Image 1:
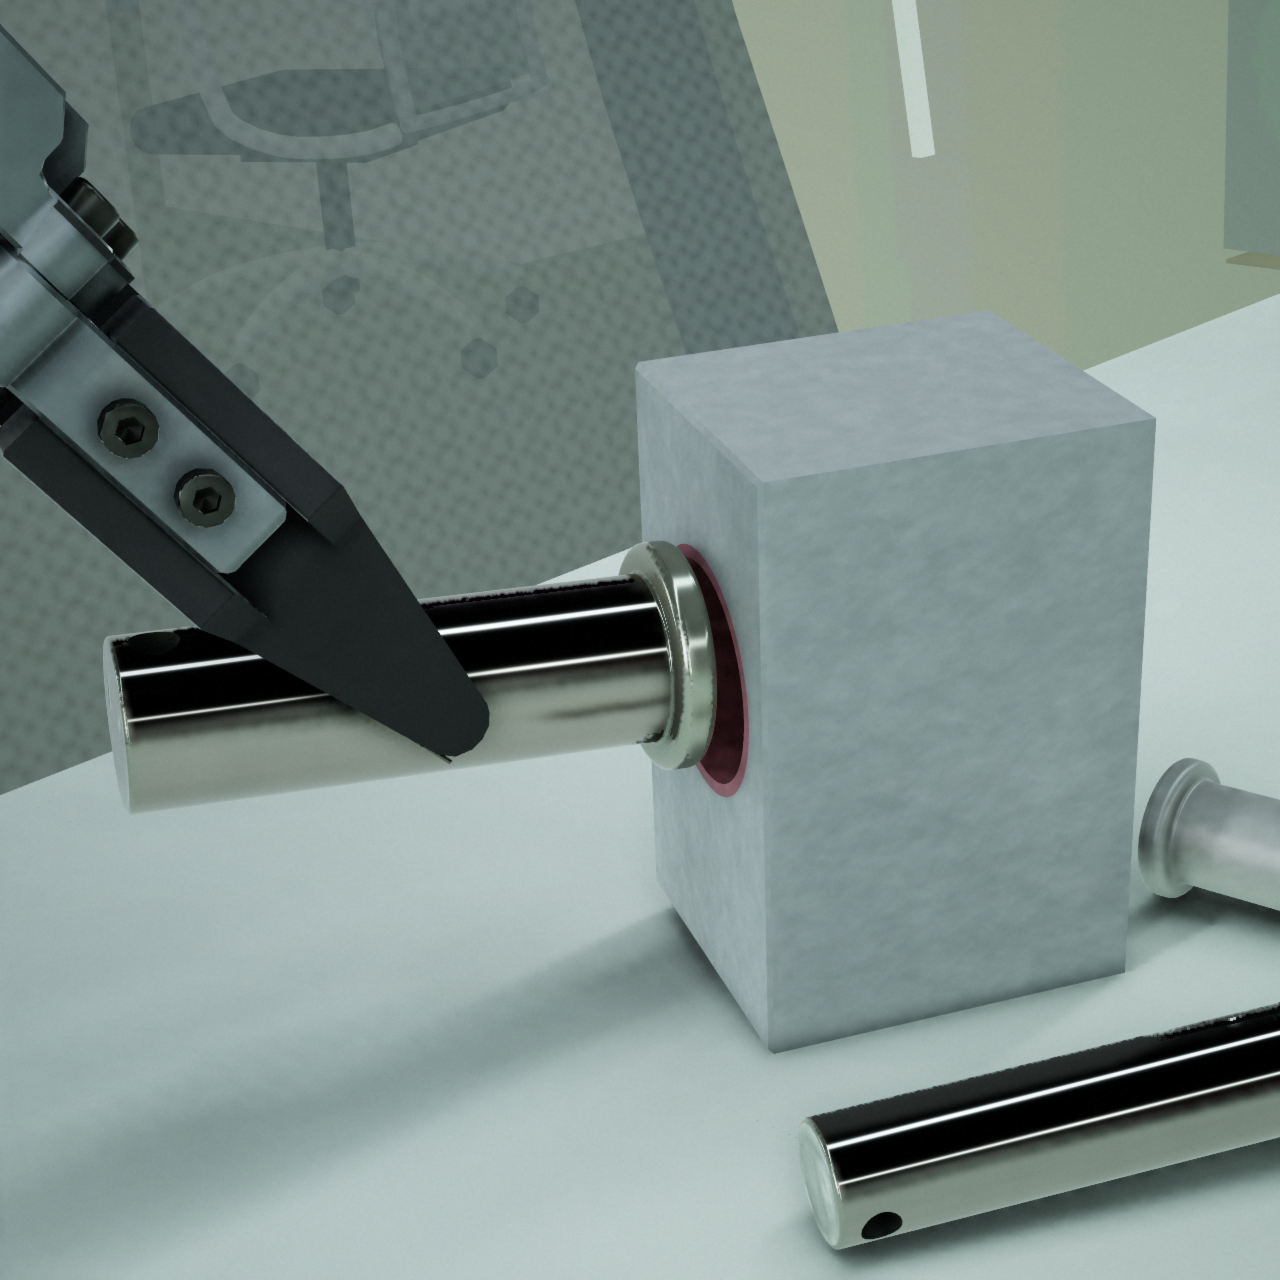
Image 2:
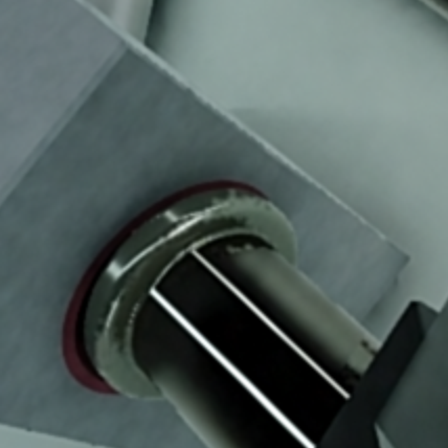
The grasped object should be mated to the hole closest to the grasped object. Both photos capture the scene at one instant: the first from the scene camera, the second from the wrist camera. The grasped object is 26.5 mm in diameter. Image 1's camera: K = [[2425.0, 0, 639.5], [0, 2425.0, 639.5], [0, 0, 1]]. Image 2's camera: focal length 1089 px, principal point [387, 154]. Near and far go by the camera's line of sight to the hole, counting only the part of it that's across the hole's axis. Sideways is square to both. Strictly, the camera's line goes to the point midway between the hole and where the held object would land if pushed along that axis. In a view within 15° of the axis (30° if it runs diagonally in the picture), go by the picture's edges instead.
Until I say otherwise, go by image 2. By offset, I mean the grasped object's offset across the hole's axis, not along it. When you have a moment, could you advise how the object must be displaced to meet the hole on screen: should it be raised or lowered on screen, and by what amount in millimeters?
Lowered, 1.1 mm
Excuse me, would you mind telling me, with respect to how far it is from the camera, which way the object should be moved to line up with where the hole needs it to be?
Farther from the camera
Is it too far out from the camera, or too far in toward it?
Too far in toward the camera, 4.1 mm.
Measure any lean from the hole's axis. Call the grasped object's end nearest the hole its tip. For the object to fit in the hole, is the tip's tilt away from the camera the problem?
Yes
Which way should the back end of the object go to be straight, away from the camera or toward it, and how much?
Away from the camera, 3 degrees.
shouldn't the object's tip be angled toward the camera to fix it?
yes
